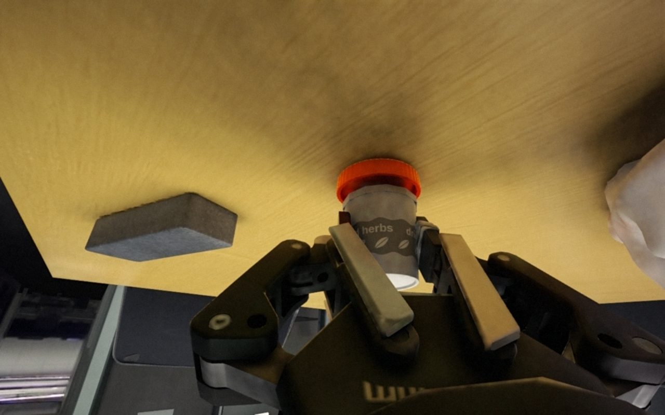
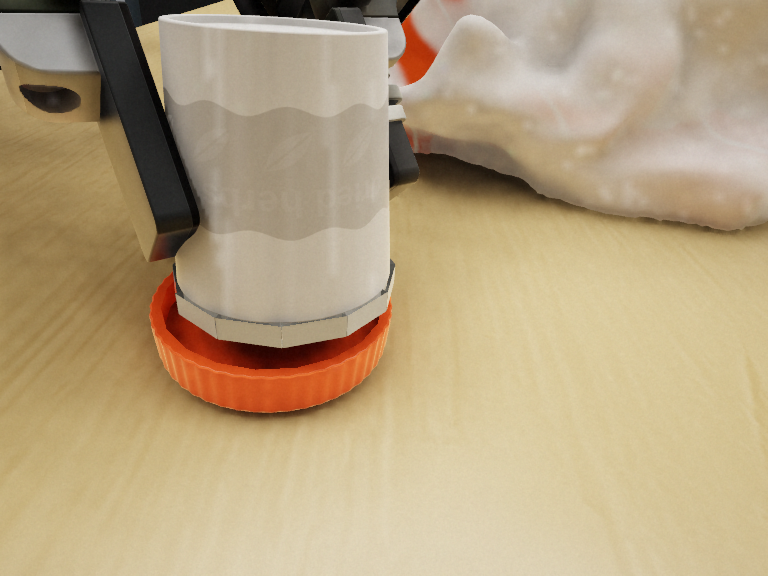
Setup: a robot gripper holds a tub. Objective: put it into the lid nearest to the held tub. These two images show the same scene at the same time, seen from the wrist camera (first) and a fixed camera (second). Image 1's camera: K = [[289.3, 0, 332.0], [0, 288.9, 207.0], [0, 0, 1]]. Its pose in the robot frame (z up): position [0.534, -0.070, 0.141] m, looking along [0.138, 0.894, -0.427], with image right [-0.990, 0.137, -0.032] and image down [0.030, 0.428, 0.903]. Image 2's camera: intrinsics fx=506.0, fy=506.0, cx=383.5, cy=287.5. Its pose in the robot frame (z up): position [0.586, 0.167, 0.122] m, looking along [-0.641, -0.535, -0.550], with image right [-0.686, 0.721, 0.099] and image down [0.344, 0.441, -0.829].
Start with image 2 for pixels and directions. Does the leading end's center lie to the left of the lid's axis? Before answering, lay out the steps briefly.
Leading end at (287, 283), lid at (276, 296)
Gap along the axis ≈ 4.9 mm
Pushed straight in, it lands at (288, 302)
Its miss has a component of 11.5 px to the right
Scale that way ≈ 4.64 px/mm
Offset = 11.5 / 4.64 = 2.5 mm
So: no
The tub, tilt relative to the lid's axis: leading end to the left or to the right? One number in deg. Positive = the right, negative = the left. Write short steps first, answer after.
Leading end at (287, 283)
30 mm back along its center line: (282, 141)
If it were straight, that would be at (286, 144)
The difference has a component of 4.3 px to the left
At about 5.6 px/mm, that's 4.3 / 5.6 = 0.8 mm
Its back end leans asin(0.8 / 30) = 2° that way, so its leading end points to the right
So: 2
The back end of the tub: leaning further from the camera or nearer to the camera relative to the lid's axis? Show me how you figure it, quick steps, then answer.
If it were straight, the tub would be seen about 57° from end-on
It's seen about 60° from end-on
Its back end leans 60 - 57 = 3° further from the camera, so its leading end points nearer to the camera
So: further
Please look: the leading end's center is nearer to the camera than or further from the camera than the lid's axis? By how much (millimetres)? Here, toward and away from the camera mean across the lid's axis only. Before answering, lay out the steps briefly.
Image 2: leading end at (287, 283), lid at (276, 296)
Image 1: leading end at (379, 204), lid at (377, 195)
Let g be the gap along the axis, d the offset away from image 2's camera, and s the offset to the right in image 2
s ≈ 2.5 mm
In image 2 it looks 2.8 mm out along the axis: 0.82 g + 0.57 d - 0.01 s = 2.8
In image 1 it looks 5.9 mm out along the axis: 0.89 g - 0.37 d + 0.28 s = 5.9
Solving: g = 4.9 mm, d = -2.2 mm
So: nearer, 2.2 mm
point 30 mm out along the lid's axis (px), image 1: (379, 241)
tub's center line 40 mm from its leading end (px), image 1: (383, 266)
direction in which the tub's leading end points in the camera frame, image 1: [0.02, -0.87, 0.49]
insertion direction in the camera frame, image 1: [0.03, -0.90, 0.43]
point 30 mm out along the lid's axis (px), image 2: (273, 165)
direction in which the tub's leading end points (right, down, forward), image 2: [-0.06, 0.86, 0.50]
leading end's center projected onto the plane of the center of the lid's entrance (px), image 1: (378, 197)
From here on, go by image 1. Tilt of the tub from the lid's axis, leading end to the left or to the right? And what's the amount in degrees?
left, 1 degree
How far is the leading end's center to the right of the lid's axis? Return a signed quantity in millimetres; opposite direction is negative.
0.6
